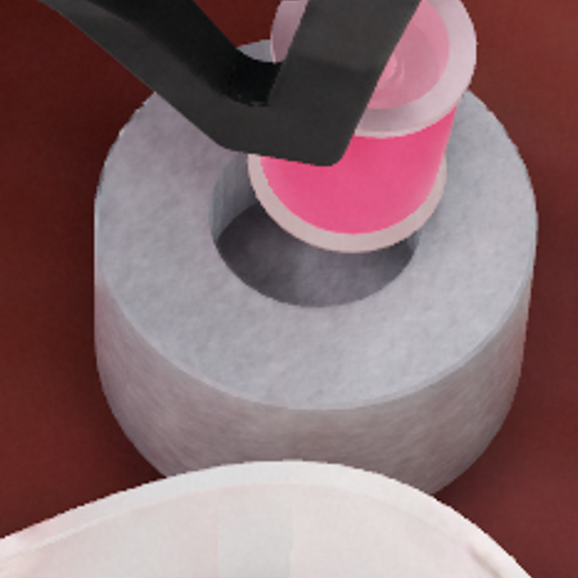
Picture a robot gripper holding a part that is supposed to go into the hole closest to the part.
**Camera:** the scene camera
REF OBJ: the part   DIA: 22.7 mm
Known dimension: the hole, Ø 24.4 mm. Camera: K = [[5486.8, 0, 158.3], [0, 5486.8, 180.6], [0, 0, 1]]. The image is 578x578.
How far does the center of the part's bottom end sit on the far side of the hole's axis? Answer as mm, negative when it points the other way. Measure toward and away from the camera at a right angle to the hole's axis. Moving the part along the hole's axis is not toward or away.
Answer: 4
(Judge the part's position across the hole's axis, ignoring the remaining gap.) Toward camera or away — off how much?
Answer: 4 mm away from the camera.
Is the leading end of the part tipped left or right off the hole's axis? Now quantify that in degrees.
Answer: Left, 5°
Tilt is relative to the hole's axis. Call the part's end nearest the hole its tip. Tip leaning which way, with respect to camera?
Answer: Away from the camera.
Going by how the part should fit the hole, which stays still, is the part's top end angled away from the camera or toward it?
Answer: The top end is angled 3 degrees toward the camera.
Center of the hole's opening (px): (315, 216)
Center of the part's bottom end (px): (346, 167)
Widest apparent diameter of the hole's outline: 214 px
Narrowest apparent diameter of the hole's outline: 179 px
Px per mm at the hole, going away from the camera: 7.4
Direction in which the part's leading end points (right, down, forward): [-0.08, 0.49, 0.87]
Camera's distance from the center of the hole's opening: 62.6 cm
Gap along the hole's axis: 4 mm
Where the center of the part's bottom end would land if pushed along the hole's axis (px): (344, 187)
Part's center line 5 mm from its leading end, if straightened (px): (347, 143)
